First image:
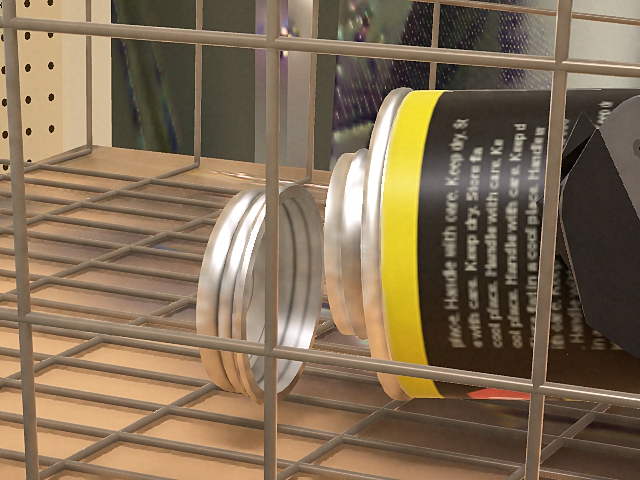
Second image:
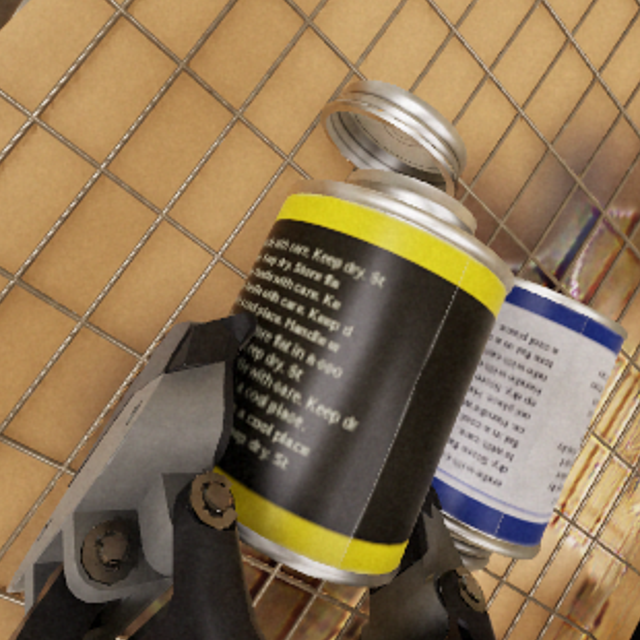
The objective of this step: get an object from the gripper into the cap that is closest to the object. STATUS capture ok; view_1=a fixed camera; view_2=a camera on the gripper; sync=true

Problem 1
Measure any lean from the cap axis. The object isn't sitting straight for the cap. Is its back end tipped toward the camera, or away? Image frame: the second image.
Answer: Toward

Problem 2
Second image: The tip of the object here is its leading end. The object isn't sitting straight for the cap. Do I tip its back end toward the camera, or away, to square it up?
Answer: Away

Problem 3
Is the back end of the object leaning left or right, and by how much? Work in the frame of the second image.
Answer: Right, 8.5°

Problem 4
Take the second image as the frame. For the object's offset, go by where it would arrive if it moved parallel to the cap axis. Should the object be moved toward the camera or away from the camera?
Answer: away from the camera

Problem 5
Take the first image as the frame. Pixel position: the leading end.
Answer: [346, 243]

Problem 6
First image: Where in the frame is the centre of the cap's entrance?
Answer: [285, 295]

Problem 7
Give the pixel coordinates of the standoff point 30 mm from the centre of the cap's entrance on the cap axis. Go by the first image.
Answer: [415, 313]

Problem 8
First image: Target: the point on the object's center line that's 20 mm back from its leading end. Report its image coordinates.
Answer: [435, 244]

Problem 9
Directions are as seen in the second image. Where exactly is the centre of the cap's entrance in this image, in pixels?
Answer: [384, 158]

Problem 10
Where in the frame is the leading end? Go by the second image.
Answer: [409, 205]

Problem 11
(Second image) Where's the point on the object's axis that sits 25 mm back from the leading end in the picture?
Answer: [375, 280]

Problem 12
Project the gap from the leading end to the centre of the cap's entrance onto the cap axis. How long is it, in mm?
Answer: 9.7 mm

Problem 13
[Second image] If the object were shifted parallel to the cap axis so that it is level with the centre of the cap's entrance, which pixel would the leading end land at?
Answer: [427, 178]

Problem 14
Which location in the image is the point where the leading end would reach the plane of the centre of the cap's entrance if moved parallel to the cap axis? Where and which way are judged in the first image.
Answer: [305, 238]

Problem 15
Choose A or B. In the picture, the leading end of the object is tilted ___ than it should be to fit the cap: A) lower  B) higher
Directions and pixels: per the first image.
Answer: A

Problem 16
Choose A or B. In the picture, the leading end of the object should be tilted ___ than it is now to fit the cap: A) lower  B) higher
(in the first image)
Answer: B
